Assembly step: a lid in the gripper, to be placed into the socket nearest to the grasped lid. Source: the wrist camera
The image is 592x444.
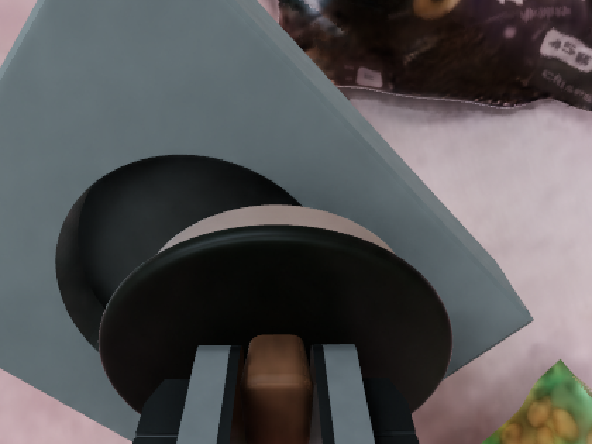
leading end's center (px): [277, 315]
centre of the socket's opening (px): [198, 294]
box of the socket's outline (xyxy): [55, 154, 337, 396]
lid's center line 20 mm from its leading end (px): [277, 402]
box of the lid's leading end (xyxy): [140, 203, 411, 391]
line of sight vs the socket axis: 34°
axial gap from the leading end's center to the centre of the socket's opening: 20 mm
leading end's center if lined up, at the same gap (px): [183, 348]
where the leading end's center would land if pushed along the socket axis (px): [280, 264]

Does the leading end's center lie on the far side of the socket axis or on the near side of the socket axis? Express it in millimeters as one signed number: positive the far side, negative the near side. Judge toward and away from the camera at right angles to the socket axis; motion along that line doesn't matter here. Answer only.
-12

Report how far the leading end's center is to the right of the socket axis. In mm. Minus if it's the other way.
17

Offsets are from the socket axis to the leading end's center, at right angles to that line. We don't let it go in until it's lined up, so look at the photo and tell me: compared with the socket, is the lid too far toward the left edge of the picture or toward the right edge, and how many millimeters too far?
Toward the right edge, 17 mm

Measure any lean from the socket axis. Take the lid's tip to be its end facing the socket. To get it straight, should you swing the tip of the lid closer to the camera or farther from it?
farther

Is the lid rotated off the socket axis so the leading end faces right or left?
left

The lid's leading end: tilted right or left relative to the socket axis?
left
